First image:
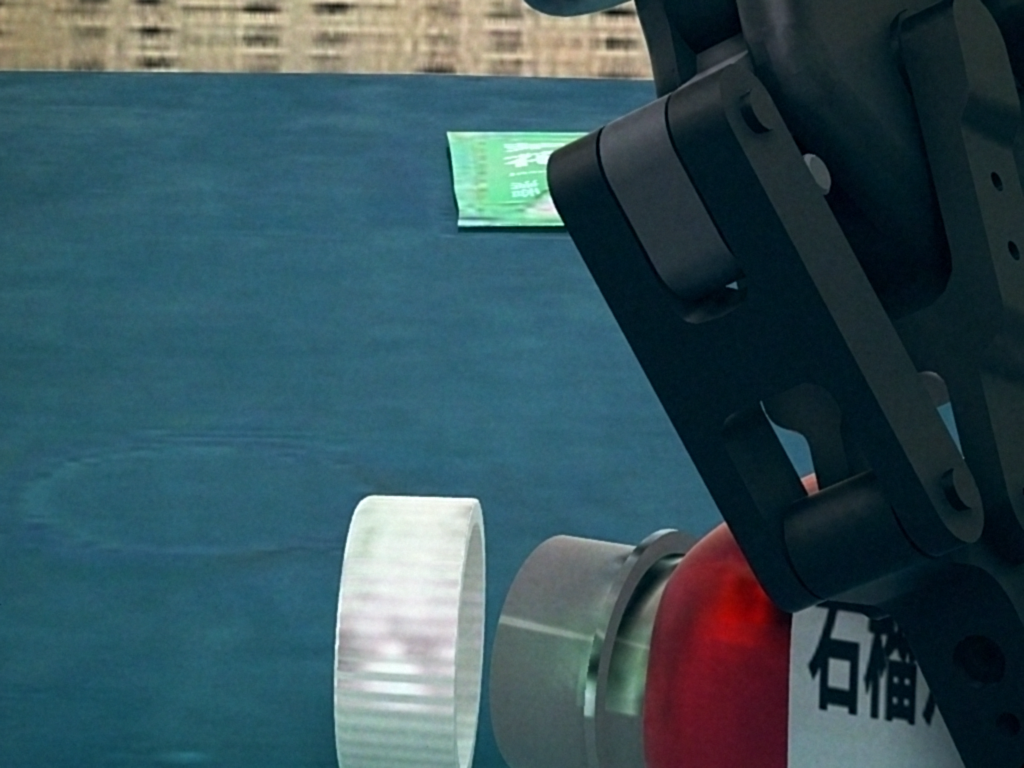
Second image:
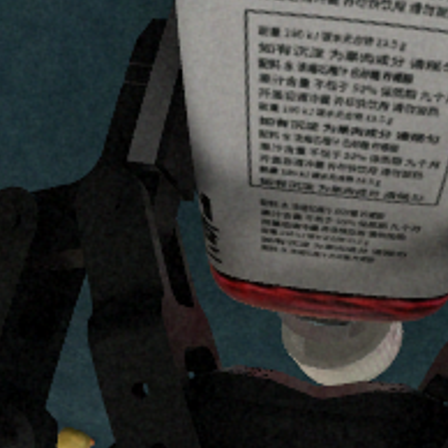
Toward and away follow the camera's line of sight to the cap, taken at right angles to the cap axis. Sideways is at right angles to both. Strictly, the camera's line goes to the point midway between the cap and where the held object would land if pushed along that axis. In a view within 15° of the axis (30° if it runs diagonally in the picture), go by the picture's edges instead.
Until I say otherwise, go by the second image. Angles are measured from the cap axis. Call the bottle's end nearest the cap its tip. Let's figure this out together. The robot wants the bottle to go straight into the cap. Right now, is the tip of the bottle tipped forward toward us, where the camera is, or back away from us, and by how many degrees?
Back away from us, 12.7 degrees.
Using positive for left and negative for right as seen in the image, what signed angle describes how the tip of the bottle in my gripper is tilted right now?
19.2°
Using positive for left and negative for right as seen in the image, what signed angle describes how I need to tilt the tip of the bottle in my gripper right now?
-19.2°
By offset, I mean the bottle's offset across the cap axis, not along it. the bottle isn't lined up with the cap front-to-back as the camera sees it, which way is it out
back, away from the camera
